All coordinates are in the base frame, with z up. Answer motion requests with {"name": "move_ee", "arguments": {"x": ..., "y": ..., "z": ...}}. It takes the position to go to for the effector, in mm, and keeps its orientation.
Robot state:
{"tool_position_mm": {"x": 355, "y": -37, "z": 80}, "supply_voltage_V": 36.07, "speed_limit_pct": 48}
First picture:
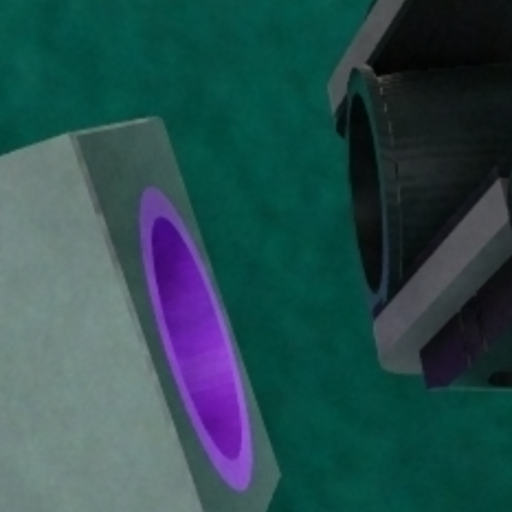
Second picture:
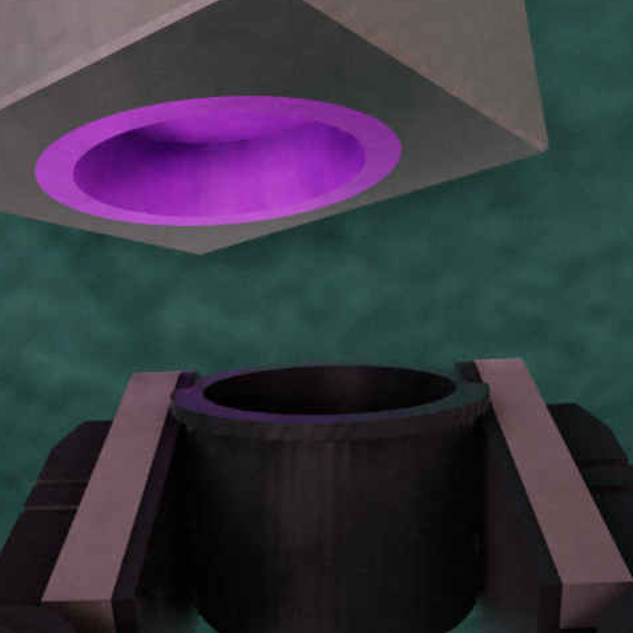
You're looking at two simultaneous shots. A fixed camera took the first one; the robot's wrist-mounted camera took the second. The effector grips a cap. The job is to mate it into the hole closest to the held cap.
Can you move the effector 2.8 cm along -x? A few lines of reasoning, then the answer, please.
Now at {"x": 355, "y": -37, "z": 80}
Move by {"x": -28, "y": 0, "z": 0}
x: 355 - 28 = 327
y: -37 + 0 = -37
z: 80 + 0 = 80
Answer: {"name": "move_ee", "arguments": {"x": 327, "y": -37, "z": 80}}

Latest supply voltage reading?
36.07 V
